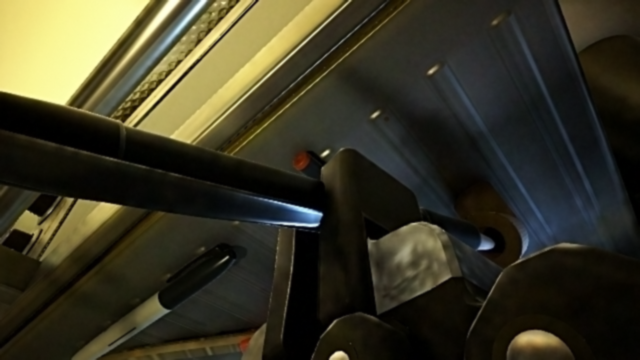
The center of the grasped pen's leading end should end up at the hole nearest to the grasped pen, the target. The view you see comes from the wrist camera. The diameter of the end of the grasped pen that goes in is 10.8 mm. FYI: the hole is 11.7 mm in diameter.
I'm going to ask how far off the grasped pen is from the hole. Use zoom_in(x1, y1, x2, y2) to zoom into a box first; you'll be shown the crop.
zoom_in(440, 200, 540, 300)
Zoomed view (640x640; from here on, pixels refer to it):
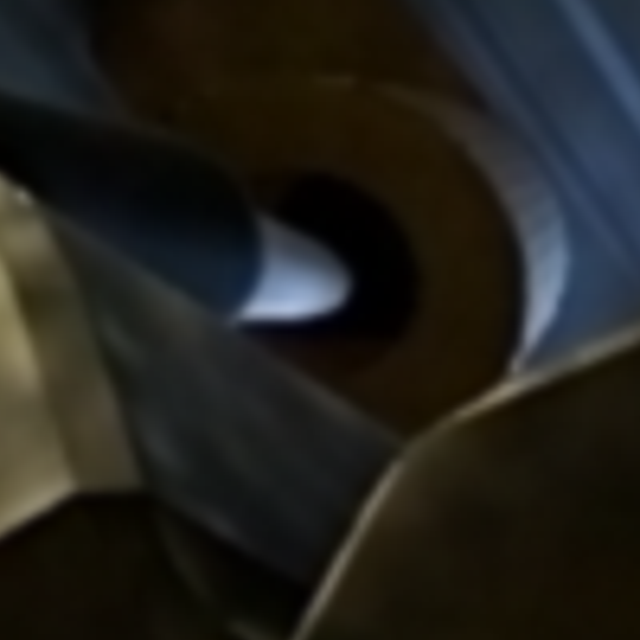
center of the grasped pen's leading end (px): (323, 282)
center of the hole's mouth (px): (300, 275)
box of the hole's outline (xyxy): [188, 169, 416, 382]
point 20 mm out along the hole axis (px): (242, 298)
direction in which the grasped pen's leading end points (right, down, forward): [0.71, 0.20, 0.67]
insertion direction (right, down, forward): [0.52, 0.09, 0.85]

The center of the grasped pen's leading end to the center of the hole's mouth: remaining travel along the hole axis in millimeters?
Hard to tell from nearly end-on: probably 2 to 18 mm. A look from the side would help.
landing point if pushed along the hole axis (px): (334, 277)

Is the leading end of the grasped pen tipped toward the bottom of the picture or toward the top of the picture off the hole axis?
down

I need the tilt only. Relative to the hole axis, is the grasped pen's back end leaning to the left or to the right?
left

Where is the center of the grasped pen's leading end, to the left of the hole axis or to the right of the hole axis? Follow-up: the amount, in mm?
1.8 mm right
